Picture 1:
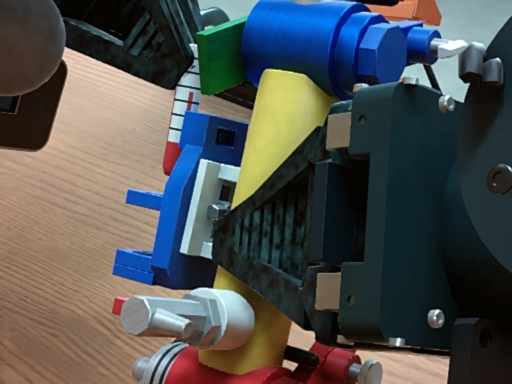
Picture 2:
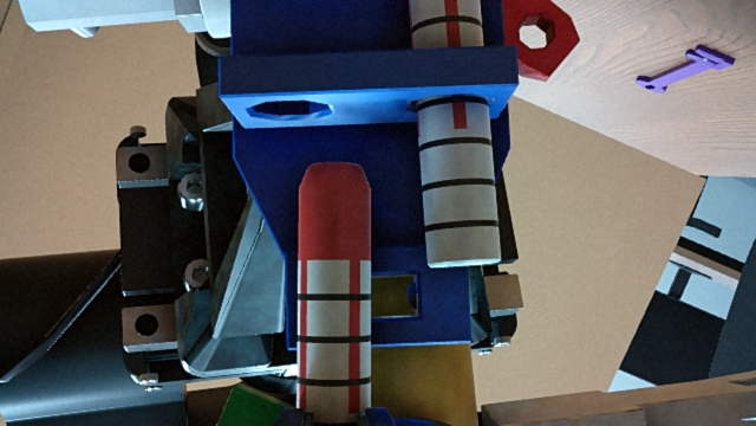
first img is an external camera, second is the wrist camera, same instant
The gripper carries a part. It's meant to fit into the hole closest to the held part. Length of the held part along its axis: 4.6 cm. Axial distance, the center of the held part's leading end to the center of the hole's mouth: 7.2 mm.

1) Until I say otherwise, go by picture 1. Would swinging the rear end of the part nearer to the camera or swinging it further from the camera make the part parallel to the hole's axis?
further
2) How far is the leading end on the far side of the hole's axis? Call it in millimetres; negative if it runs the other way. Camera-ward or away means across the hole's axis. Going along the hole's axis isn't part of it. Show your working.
Picture 1: leading end at (173, 176), hole at (158, 194)
Picture 2: leading end at (335, 165), hole at (290, 110)
Let g be the gap along the axis, d the offset away from picture 1's camera, and s the offset to the right in picture 1
s ≈ 3.8 mm
In picture 1 it looks 7.3 mm out along the axis: 1.0 g + 0.04 d = 7.3
In picture 2 it looks 5.3 mm across the axis (right is positive): 0.71 d + 0.7 s = 5.3
Solving: g = 7.2 mm, d = 3.7 mm
=> +3.7
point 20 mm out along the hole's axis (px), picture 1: (169, 137)
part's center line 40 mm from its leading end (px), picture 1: (193, 62)
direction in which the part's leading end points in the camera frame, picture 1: [-0.18, 0.98, 0.07]
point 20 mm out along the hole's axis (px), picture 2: (297, 269)
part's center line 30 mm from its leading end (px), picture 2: (333, 408)
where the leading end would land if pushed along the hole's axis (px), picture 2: (332, 109)
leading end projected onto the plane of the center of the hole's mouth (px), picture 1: (169, 196)
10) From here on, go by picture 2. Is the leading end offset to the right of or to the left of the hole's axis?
right
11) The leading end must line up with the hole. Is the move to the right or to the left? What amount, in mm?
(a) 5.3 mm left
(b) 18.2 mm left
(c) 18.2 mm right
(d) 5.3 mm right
a
